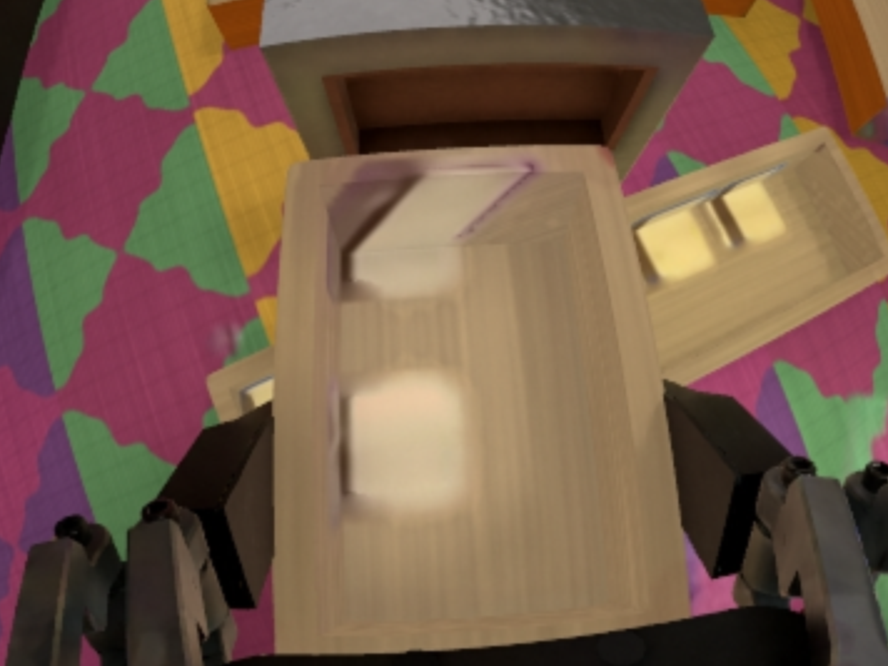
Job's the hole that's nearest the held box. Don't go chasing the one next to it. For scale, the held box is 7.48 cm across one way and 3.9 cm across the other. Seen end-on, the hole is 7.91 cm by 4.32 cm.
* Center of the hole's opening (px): [489, 112]
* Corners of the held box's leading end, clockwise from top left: [289, 161], [608, 144], [579, 231], [322, 246]
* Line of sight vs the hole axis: 58°
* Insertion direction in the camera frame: [-0.06, -0.99, 0.13]
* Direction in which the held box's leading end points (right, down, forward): [-0.05, -0.95, 0.32]
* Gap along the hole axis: 27.9 mm
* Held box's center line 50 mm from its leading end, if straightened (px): [466, 393]
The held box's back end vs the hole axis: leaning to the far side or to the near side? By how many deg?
Near side, 11°
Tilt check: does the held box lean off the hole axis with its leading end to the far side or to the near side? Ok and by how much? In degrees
Far side, 11°
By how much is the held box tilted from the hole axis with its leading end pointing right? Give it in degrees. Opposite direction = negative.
-1
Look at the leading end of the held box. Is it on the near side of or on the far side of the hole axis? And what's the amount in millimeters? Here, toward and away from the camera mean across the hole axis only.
Near side, 5.7 mm
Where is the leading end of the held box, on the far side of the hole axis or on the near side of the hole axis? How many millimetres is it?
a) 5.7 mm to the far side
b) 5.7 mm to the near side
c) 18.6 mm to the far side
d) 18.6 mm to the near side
b
